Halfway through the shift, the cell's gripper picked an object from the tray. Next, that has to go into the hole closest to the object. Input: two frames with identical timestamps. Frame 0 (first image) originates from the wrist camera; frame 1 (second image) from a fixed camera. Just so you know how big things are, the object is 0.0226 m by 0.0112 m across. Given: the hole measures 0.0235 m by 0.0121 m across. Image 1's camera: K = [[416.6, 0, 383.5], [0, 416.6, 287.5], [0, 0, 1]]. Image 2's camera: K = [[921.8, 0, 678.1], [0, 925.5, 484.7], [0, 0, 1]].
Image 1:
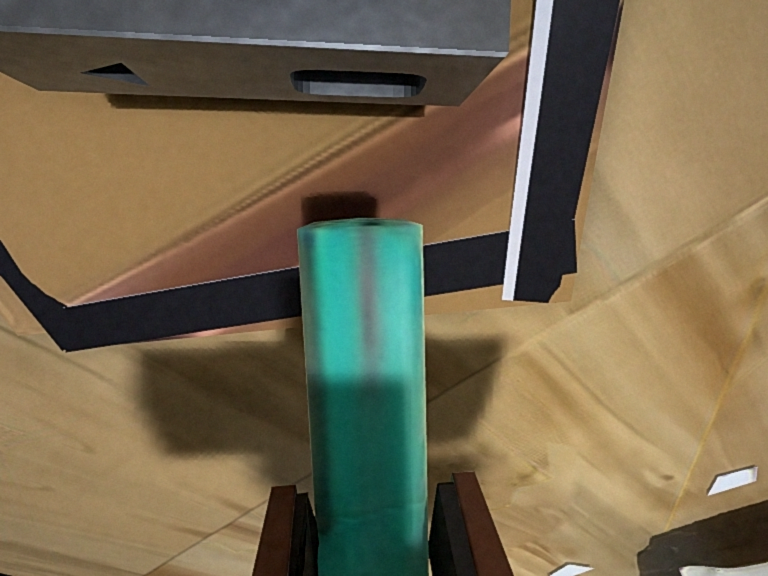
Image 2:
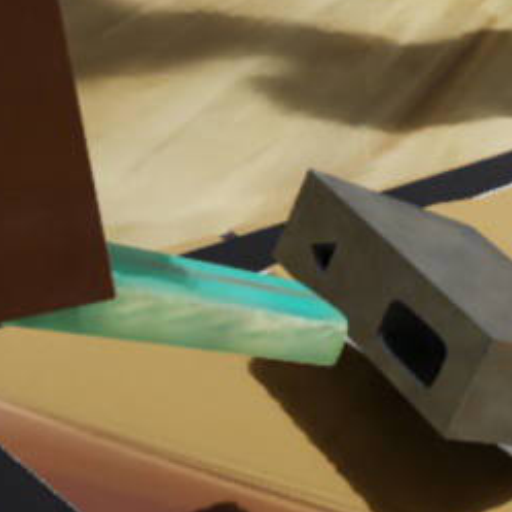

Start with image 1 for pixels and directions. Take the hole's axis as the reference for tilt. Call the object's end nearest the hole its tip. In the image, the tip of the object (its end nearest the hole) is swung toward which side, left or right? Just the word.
left
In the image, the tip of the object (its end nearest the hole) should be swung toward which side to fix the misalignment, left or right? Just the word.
right
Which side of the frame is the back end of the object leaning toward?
Right
